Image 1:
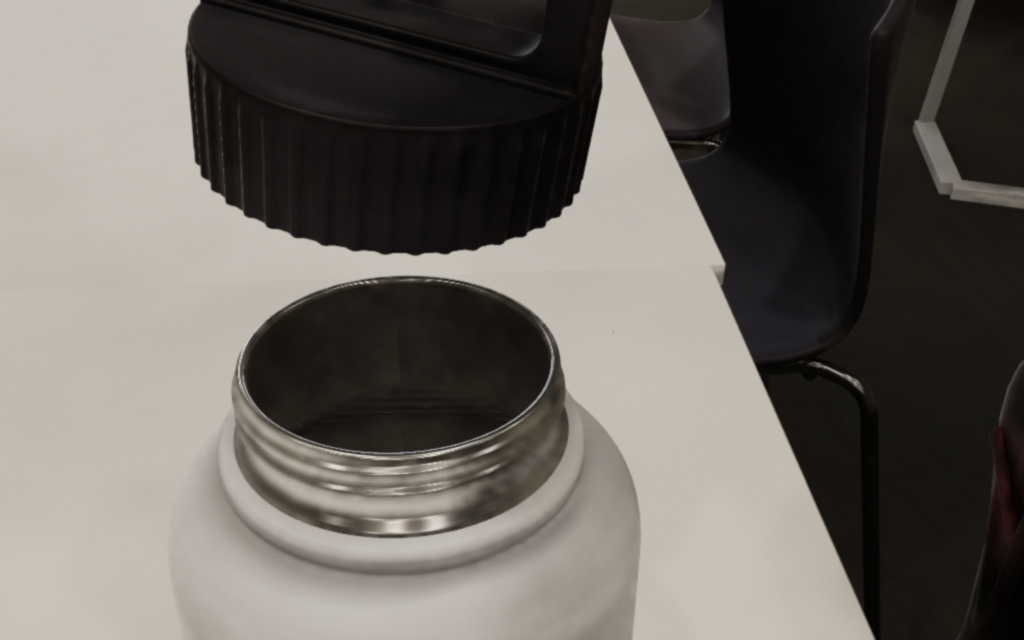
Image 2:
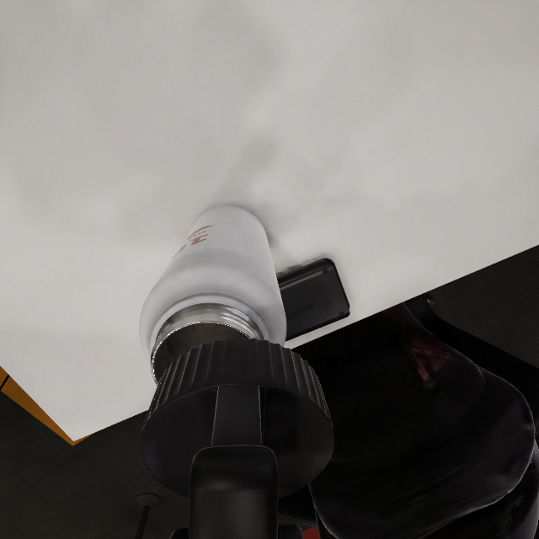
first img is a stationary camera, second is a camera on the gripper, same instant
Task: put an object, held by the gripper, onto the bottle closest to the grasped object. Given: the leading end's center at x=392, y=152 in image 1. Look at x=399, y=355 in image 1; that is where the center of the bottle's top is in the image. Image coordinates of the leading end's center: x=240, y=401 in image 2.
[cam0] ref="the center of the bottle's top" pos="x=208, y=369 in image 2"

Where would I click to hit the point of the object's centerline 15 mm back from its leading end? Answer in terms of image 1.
x=397, y=73

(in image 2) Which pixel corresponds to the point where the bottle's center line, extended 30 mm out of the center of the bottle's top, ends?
x=200, y=415

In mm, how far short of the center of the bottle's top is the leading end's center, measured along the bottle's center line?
30.8 mm

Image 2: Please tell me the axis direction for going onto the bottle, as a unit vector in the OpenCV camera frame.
[-0.07, -0.35, 0.93]

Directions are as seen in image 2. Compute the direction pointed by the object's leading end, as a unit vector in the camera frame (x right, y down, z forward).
[-0.06, -0.46, 0.89]

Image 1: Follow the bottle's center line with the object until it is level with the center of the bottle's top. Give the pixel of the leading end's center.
x=399, y=301

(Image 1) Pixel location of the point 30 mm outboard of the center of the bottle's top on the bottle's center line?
x=392, y=204

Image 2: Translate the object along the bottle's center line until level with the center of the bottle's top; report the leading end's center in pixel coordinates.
x=241, y=355

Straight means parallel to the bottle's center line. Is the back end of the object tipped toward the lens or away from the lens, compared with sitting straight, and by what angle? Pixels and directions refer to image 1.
Toward the lens, 3°

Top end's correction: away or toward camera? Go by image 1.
away

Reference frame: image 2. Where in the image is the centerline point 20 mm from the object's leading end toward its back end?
x=239, y=447

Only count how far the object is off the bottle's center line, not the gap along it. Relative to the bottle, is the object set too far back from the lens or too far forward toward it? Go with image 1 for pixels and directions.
Too far back from the lens, 18.6 mm.

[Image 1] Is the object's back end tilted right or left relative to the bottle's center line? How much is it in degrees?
6° right
